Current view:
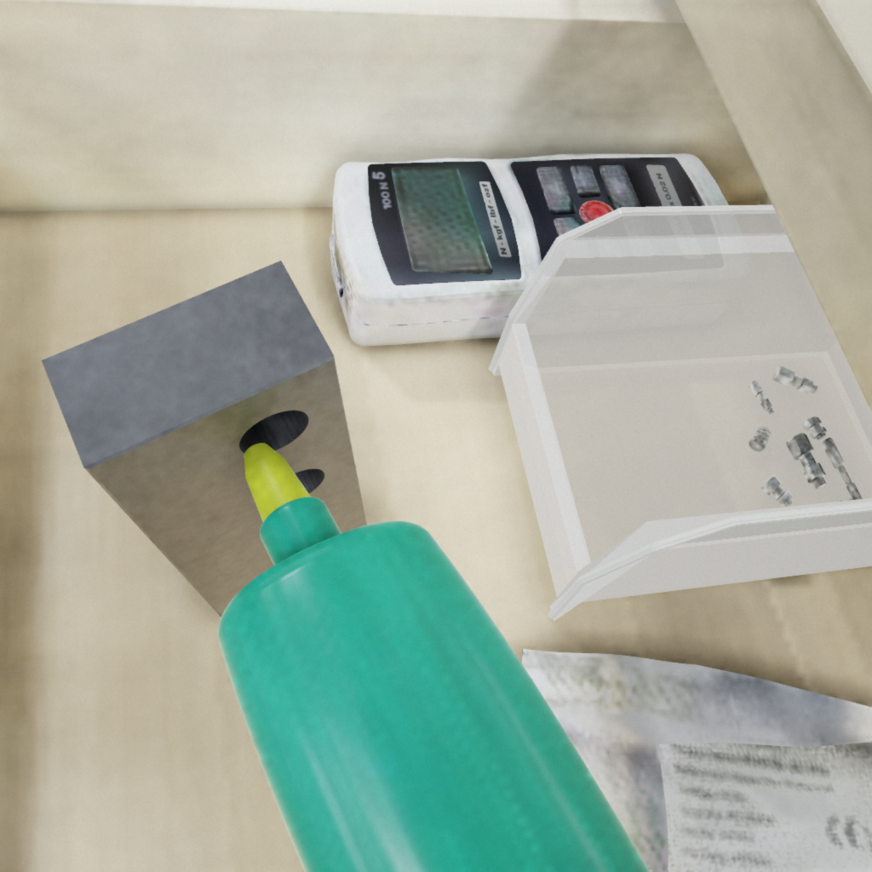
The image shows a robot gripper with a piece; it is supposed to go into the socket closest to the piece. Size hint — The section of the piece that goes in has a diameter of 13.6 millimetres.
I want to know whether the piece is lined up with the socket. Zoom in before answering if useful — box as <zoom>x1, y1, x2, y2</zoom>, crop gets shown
<zoom>120, 330, 460, 670</zoom>
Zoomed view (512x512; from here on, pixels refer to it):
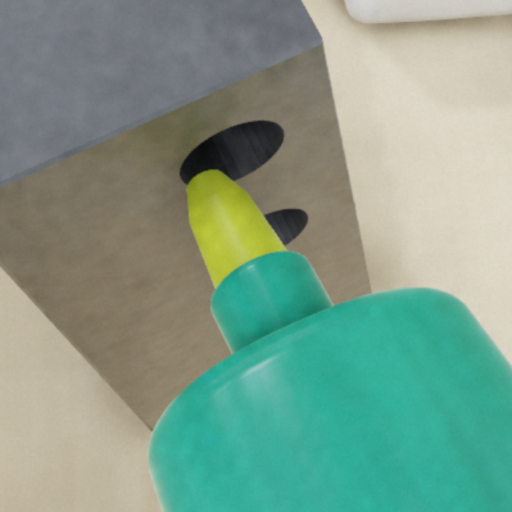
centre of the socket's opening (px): [232, 154]
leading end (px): [204, 180]
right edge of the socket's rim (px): [283, 130]
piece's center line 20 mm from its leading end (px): [268, 302]
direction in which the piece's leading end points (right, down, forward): [-0.49, -0.75, 0.44]
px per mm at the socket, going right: 7.5
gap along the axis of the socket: 2.8 mm
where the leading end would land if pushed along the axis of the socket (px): [196, 163]
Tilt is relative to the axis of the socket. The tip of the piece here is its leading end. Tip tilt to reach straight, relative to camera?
5° toward the camera.
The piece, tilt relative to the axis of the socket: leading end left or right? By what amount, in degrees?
2 degrees left
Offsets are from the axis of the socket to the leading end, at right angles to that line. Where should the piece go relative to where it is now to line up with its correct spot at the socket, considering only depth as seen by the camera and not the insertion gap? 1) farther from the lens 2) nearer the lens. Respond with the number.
1
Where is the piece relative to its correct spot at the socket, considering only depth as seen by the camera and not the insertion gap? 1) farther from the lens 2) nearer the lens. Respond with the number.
2
